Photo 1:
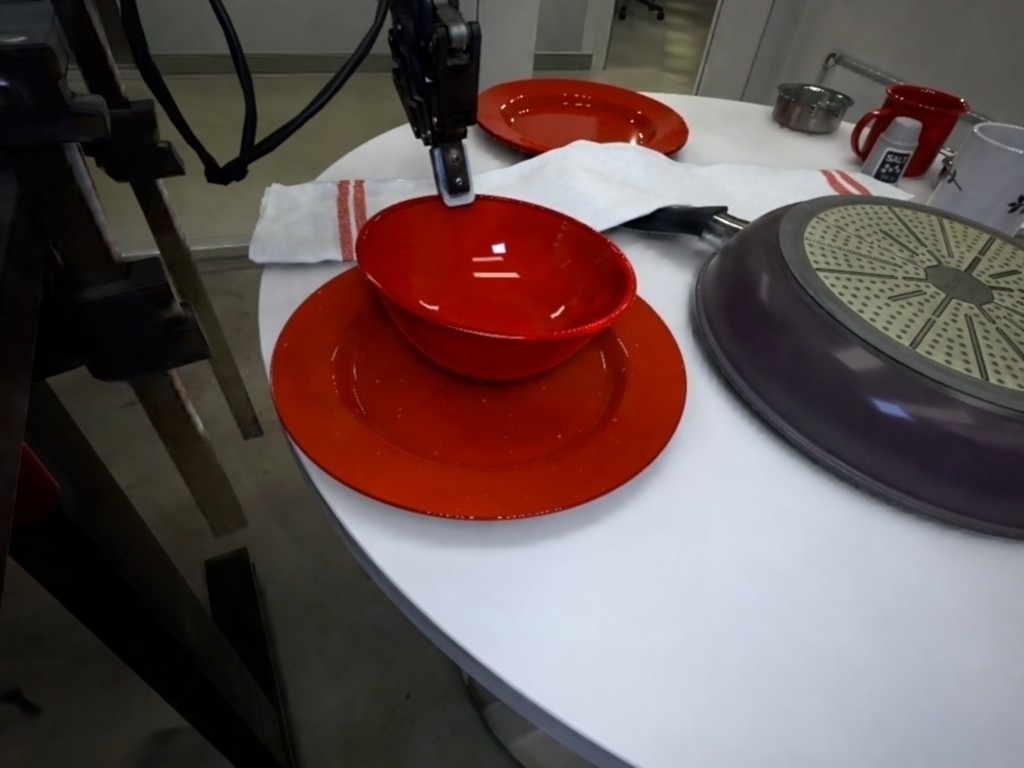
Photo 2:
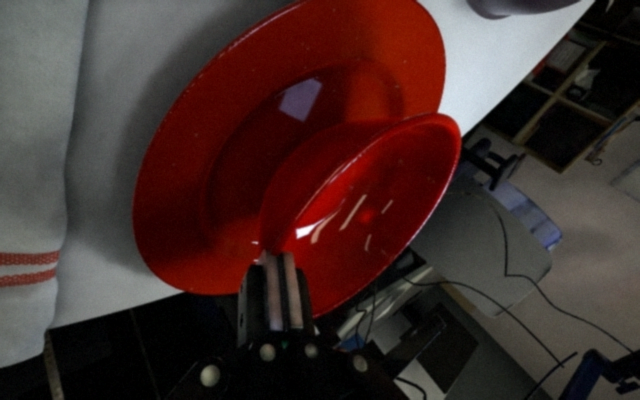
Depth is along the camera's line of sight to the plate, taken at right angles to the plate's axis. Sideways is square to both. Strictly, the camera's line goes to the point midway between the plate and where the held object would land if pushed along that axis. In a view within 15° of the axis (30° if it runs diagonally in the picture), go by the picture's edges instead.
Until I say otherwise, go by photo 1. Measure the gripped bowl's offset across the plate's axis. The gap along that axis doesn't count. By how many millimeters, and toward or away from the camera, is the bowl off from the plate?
9.6 mm away from the camera.
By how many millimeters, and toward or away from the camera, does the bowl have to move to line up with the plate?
9.6 mm toward the camera.
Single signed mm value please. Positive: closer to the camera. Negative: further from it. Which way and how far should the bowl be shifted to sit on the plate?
9.6
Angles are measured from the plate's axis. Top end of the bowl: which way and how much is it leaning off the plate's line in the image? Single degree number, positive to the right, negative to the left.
5°
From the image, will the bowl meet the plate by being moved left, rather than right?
Yes
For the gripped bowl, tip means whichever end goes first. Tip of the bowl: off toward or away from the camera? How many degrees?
Toward, 3°
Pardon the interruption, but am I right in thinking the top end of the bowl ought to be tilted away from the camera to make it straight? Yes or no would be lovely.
No
